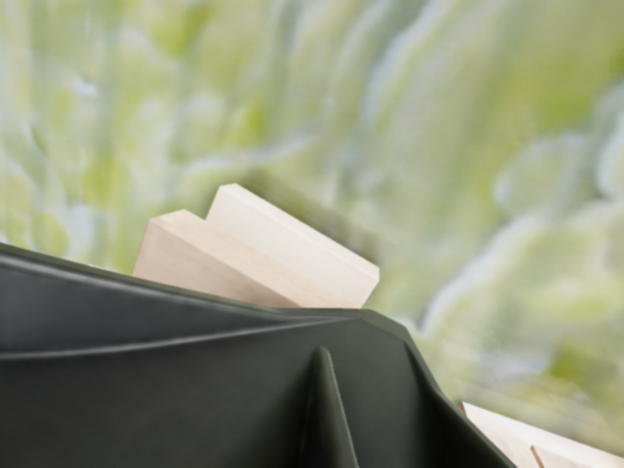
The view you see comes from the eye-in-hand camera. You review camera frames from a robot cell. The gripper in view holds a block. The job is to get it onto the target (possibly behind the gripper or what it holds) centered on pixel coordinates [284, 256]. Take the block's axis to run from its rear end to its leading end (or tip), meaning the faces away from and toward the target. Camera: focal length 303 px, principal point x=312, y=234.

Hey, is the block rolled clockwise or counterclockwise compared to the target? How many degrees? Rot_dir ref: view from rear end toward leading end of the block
2° counterclockwise
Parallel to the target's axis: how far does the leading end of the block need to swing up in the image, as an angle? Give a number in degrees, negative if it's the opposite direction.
-1
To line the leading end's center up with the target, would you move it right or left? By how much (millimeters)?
8.6 mm left
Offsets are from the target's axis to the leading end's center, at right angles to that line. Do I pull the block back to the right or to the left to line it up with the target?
left
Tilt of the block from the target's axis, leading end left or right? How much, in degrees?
0°
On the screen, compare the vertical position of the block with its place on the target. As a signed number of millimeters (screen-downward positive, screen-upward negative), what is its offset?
+3.1 mm
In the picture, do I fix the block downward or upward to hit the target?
Fix it upward in the picture.
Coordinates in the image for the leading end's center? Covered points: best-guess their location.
x=277, y=302
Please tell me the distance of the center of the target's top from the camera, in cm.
12.5 cm
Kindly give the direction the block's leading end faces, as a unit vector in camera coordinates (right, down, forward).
[0.21, -0.25, 0.94]
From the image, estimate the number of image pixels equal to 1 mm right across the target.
2.3
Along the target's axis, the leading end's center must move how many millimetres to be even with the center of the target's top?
34.6 mm
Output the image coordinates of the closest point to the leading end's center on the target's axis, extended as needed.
x=249, y=290
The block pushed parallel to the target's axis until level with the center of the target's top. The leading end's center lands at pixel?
x=305, y=264
